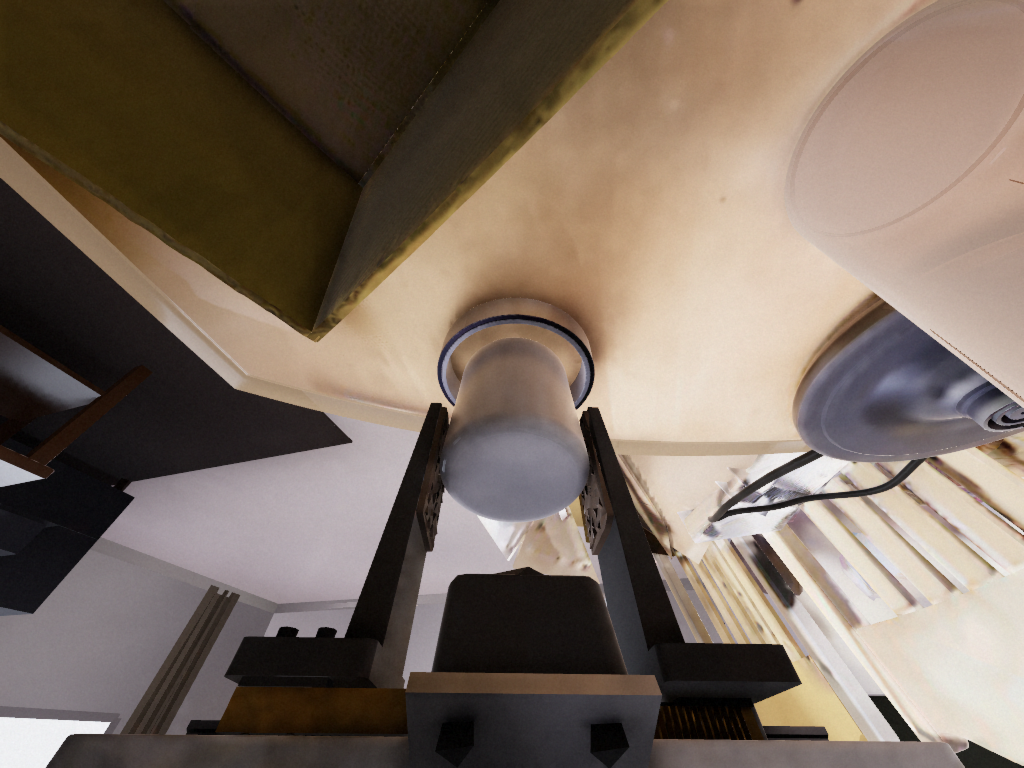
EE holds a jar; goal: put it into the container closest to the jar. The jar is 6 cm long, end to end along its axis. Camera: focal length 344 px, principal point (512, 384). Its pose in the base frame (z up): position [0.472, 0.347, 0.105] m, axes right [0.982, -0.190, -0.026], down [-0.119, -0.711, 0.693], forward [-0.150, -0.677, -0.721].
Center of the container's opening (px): (515, 381)
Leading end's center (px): (514, 383)
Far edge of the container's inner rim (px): (514, 426)
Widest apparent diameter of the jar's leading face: 104 px
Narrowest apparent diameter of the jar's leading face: 87 px
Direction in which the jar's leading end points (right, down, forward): [0.01, -0.55, 0.84]
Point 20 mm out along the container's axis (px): (514, 411)
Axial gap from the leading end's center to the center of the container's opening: 7.3 mm
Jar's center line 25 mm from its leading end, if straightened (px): (513, 423)
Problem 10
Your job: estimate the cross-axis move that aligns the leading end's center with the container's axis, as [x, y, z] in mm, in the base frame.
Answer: [-0.8, -6.0, 0.0]
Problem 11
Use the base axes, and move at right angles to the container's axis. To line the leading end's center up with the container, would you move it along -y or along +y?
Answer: -y
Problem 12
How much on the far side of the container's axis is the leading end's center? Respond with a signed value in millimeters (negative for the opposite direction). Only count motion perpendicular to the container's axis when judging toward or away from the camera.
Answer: -6.0
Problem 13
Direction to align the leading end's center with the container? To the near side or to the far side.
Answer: Far side
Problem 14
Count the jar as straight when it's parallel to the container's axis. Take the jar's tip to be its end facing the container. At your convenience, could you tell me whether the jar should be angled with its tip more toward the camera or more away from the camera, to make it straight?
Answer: Toward
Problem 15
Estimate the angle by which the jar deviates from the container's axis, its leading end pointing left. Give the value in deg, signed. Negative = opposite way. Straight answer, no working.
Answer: 1
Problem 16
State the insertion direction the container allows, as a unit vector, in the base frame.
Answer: [0.00, 0.00, -1.00]
